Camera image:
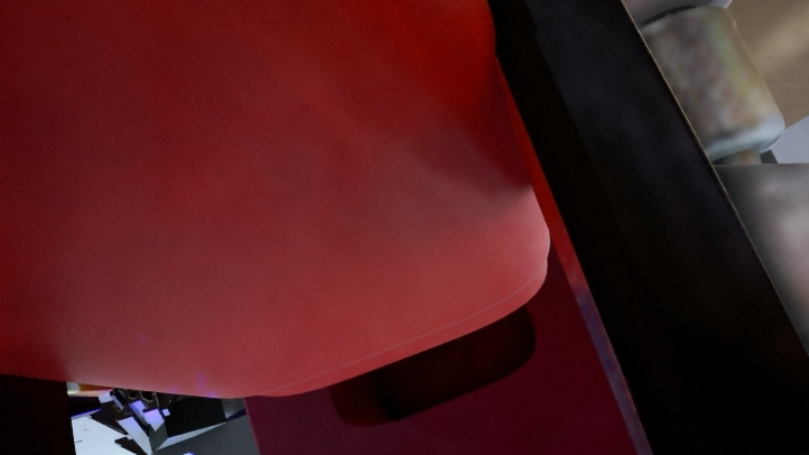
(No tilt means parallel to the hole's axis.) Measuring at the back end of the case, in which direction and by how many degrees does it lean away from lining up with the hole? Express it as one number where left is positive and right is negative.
-7°
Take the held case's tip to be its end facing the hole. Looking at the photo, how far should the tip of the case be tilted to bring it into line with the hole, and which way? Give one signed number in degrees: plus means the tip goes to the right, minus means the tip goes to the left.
7°
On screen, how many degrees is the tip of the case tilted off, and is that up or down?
2°, down
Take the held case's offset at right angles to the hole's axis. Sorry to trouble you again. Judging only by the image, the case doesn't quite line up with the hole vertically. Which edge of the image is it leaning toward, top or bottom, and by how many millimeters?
Top, 4.9 mm
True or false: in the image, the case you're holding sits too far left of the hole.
False
